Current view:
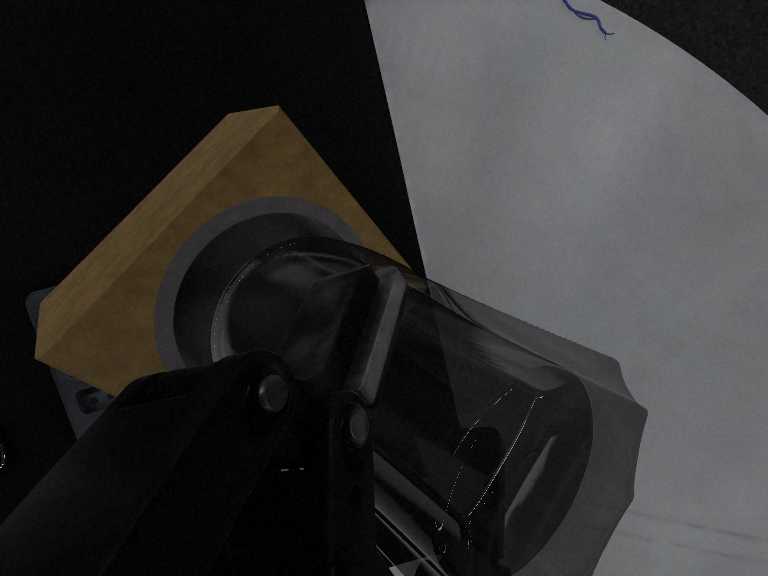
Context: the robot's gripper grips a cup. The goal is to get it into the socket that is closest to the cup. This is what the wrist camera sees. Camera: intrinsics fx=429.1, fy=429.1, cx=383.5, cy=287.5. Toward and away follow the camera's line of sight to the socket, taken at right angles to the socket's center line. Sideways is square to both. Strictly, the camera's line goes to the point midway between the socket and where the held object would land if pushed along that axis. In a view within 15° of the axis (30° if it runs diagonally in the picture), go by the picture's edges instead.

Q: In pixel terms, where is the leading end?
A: [308, 328]
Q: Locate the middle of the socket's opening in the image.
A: [280, 311]
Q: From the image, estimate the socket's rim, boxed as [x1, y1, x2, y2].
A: [173, 212, 363, 402]
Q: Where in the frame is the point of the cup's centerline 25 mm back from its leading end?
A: [336, 348]
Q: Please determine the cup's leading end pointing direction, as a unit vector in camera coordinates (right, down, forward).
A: [-0.56, -0.21, 0.80]
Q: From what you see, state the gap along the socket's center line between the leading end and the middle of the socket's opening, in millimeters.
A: 4.3
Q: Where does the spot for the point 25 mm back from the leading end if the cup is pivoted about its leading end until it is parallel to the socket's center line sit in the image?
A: [338, 351]
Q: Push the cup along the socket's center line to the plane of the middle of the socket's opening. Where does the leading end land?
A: [303, 325]
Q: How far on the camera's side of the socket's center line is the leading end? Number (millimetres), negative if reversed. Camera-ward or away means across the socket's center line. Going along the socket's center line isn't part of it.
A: -12.8
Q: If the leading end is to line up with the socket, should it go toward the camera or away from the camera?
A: toward
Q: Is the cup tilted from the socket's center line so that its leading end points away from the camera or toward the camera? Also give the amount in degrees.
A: 4° away
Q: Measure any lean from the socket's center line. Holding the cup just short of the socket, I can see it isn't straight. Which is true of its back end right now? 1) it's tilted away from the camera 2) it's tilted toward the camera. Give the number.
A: 2
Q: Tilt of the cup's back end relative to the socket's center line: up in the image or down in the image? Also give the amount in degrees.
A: 1° up
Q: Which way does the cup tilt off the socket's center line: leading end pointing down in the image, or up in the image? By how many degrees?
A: 1° down
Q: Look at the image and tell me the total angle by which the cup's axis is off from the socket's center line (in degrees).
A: 4
